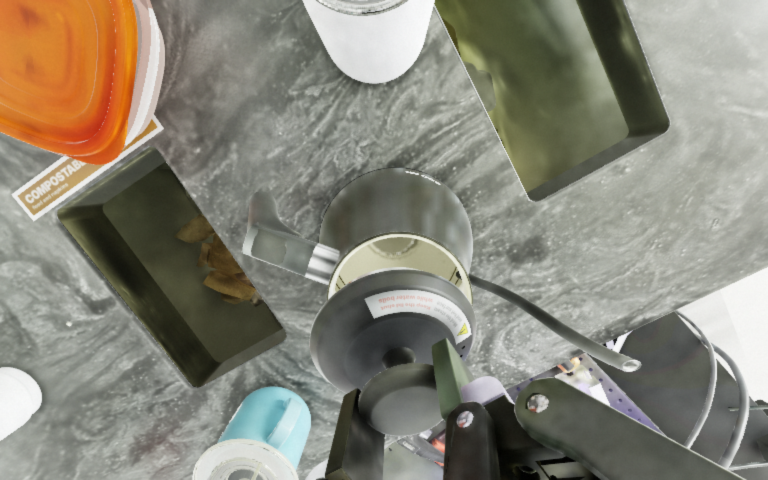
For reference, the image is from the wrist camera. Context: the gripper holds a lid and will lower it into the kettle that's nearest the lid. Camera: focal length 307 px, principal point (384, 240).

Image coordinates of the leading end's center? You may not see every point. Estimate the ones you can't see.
(391, 323)
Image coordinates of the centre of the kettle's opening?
(399, 304)
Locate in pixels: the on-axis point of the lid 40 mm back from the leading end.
(406, 394)
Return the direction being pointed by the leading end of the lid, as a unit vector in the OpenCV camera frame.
[-0.13, -0.46, 0.88]
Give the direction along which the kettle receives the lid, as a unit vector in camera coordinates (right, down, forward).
[0.02, -0.21, 0.98]
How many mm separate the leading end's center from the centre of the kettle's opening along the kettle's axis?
14 mm
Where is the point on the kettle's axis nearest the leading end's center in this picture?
(400, 315)
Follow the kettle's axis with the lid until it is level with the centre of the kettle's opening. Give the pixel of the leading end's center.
(391, 311)
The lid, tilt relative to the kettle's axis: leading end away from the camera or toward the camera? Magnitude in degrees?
Toward, 16°
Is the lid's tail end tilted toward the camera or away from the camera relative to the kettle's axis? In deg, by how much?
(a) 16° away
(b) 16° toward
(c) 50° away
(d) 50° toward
a
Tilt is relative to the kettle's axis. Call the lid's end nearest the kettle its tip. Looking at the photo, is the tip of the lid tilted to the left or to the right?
To the left.
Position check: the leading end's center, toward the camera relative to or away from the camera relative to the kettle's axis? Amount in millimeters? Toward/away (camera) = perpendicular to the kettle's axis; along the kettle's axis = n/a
Away, 4 mm
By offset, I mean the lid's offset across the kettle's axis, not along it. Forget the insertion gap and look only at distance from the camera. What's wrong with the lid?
Too far from the camera.
